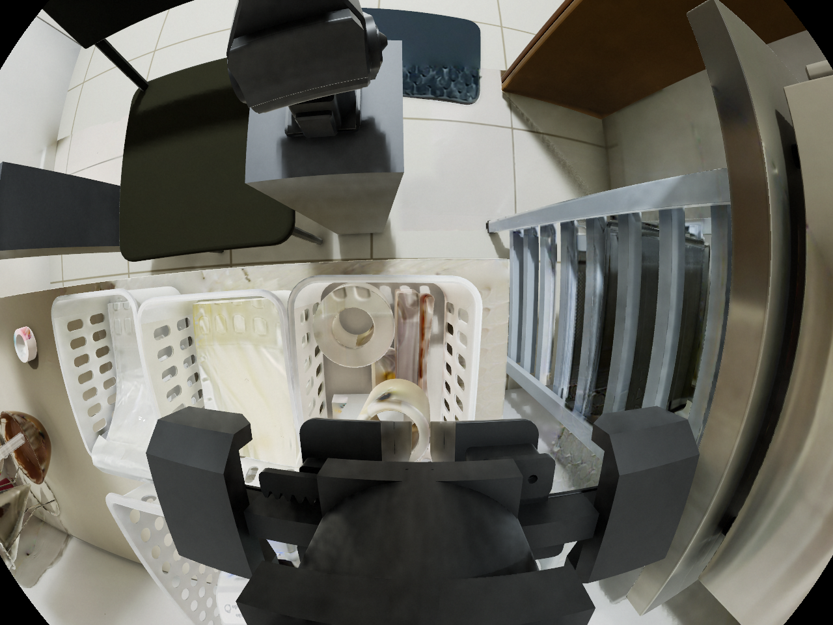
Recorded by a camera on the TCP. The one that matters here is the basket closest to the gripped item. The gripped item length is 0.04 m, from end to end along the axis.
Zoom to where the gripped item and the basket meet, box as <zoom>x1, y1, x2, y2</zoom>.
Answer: <zoom>250, 185, 690, 625</zoom>
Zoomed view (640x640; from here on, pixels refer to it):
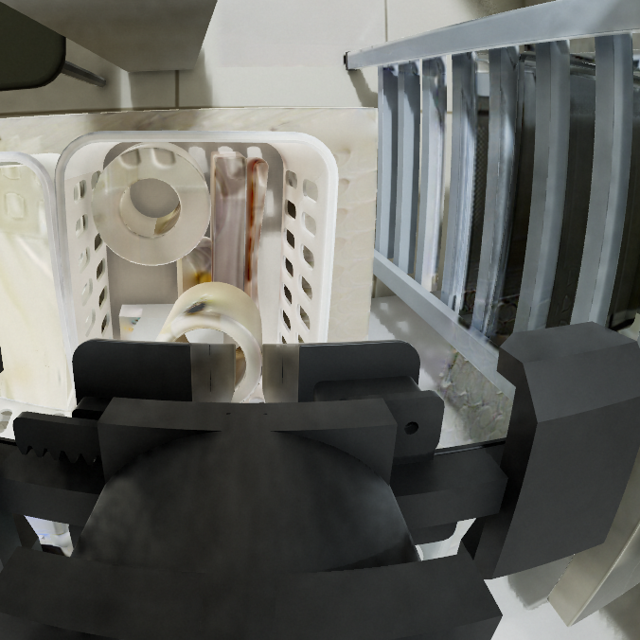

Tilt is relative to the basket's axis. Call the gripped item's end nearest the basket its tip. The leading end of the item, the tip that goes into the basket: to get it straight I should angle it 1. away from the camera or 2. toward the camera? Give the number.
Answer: 2

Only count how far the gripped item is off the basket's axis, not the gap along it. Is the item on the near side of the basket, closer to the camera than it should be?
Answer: No

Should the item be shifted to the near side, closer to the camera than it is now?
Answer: Yes
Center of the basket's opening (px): (198, 313)
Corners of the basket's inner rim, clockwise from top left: (61, 141), (332, 142), (310, 435), (91, 443)
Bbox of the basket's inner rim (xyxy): [61, 141, 332, 443]
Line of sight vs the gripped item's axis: 21.2°
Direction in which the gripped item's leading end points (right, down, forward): [0.03, -0.07, 1.00]
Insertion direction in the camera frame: [-0.12, -0.17, 0.98]
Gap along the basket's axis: 11 mm
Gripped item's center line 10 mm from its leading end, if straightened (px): (217, 336)
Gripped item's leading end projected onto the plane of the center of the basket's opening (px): (213, 315)
